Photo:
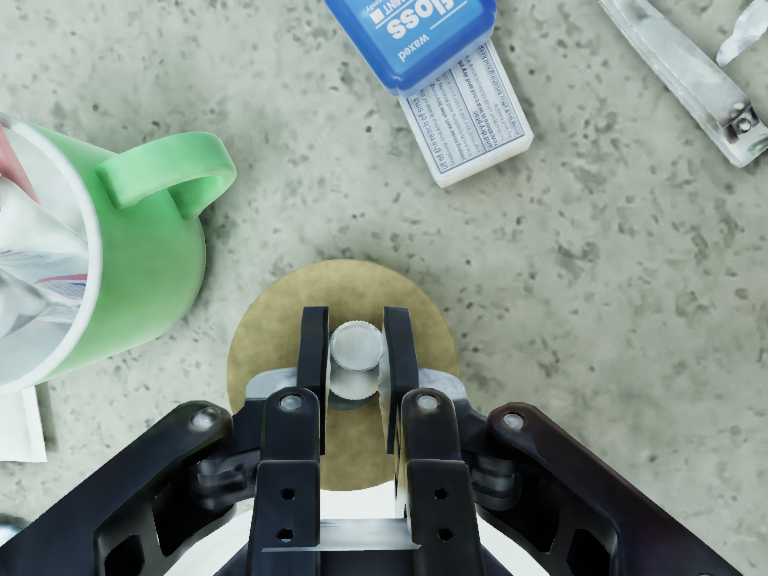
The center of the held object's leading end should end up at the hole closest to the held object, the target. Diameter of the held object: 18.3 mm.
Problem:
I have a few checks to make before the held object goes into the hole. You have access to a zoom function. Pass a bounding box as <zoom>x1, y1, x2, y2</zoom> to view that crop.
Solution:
<zoom>290, 310, 440, 460</zoom>
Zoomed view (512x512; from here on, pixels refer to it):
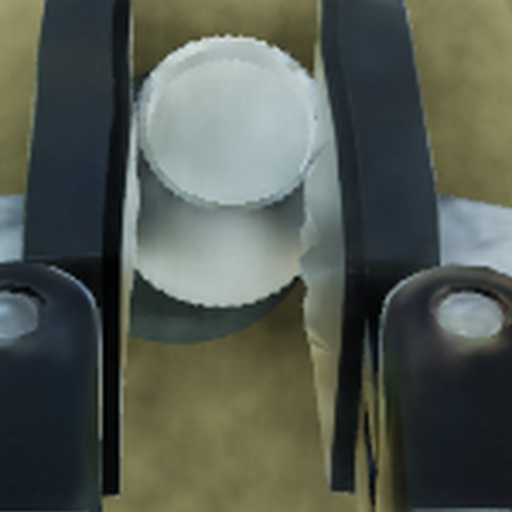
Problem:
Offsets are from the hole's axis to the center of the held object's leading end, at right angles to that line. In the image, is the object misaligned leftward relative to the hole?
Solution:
No
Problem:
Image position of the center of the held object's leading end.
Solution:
(219, 207)
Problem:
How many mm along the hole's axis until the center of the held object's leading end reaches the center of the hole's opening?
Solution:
Hard to tell from nearly end-on: about 0 to 17 mm. A side view would settle it.
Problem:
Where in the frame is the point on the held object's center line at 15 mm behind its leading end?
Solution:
(227, 144)
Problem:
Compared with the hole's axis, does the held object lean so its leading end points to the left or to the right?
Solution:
Left
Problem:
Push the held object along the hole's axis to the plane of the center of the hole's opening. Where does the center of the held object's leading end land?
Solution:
(220, 211)
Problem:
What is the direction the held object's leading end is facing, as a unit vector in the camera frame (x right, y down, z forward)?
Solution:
[-0.08, 0.45, 0.89]
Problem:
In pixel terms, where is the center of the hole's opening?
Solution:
(182, 205)
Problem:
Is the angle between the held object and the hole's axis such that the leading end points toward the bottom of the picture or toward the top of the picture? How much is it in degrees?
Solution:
Down, 12 deg
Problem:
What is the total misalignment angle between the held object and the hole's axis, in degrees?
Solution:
13 deg
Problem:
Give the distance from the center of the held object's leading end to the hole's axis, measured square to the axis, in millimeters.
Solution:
3 mm
